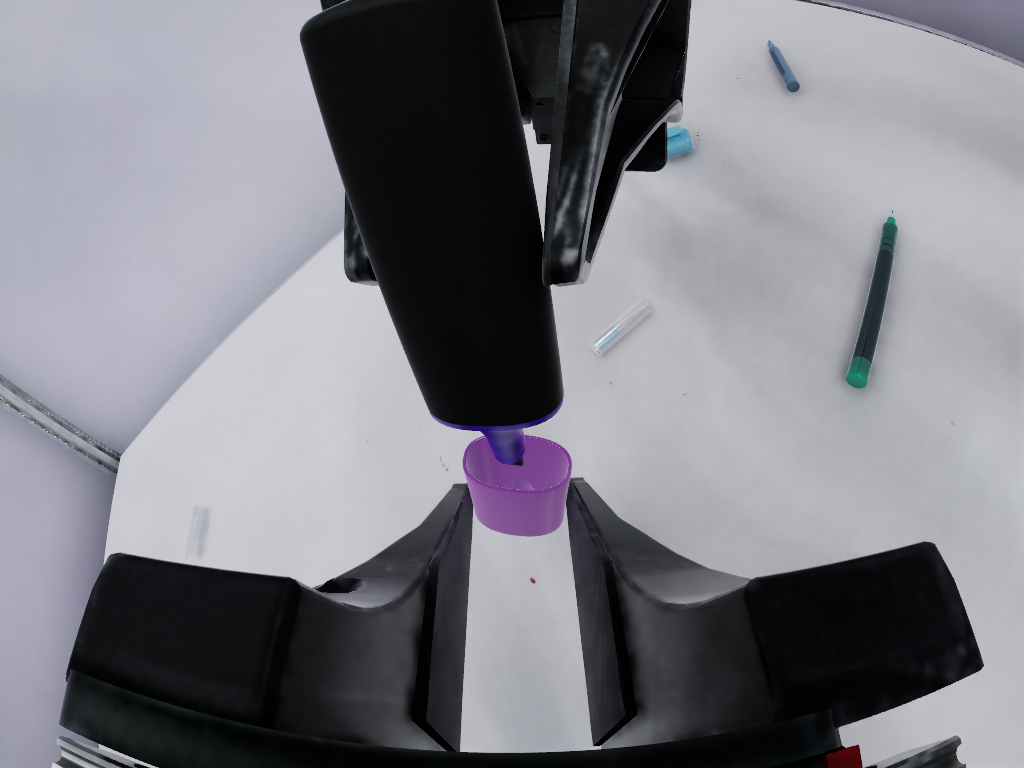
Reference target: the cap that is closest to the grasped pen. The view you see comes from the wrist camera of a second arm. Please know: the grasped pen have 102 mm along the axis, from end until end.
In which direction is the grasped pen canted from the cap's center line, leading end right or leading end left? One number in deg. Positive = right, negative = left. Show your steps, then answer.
Leading end at (514, 464)
50 mm back along its center line: (471, 306)
If it were straight, that would be at (504, 313)
The difference has a component of 33.6 px left
At about 6.07 px/mm, that's 33.6 / 6.07 = 5.5 mm
Its tail end leans asin(5.5 / 50) = 6° that way, so its leading end points right
Answer: +6
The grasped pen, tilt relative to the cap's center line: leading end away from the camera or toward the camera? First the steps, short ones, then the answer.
Leading end at (514, 464)
50 mm back along its center line: (471, 306)
If it were straight, that would be at (504, 313)
The difference has a component of 10.1 px away from the camera
At about 4.18 px/mm, that's 10.1 / 4.18 = 2.4 mm
Its tail end leans asin(2.4 / 50) = 3° that way, so its leading end points toward the camera
Answer: Toward
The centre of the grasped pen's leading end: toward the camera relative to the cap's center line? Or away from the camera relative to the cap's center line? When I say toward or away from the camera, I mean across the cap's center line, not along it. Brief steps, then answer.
Leading end at (514, 464), cap at (517, 461)
Gap along the axis ≈ 2.1 mm
Pushed straight in, it lands at (514, 468)
Its miss has a component of 6.4 px toward the camera
Scale that way ≈ 3.57 px/mm
Offset = 6.4 / 3.57 = 1.8 mm
Answer: Toward
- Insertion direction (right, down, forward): [0.03, 0.61, 0.79]
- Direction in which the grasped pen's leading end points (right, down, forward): [0.15, 0.64, 0.75]
